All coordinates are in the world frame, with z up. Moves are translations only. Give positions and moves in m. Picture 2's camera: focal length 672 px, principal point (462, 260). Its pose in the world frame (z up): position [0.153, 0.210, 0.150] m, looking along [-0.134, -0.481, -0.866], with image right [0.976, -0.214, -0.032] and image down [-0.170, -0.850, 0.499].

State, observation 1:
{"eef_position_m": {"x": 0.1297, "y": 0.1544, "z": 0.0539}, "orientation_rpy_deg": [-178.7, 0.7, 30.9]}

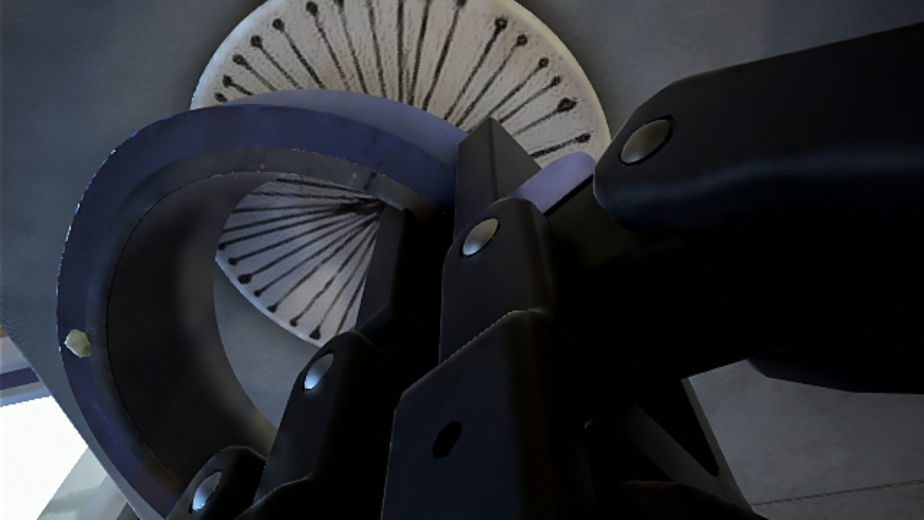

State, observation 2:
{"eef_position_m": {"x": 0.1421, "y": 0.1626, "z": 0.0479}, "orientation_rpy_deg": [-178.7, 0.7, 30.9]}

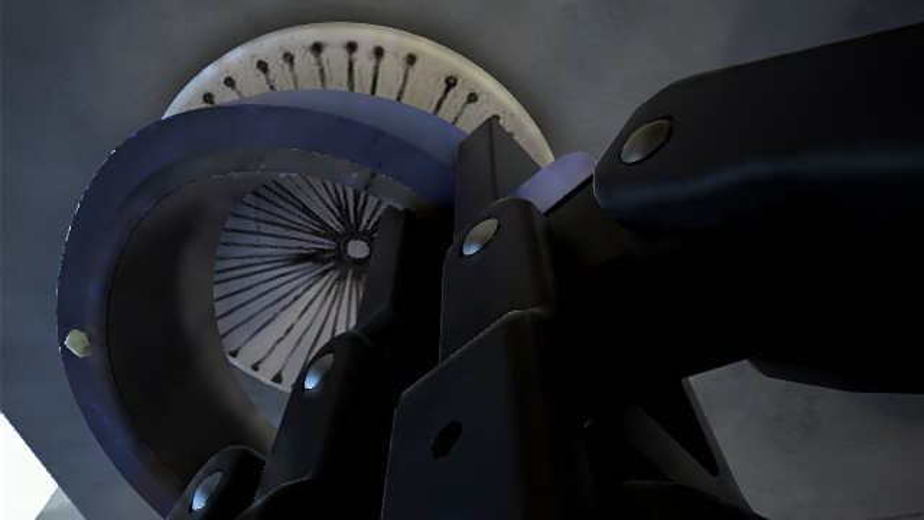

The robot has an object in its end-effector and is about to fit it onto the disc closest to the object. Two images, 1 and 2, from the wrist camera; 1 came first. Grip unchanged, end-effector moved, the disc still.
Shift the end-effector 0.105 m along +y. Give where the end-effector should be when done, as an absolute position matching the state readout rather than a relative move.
{"x": 0.1421, "y": 0.2676, "z": 0.0479}
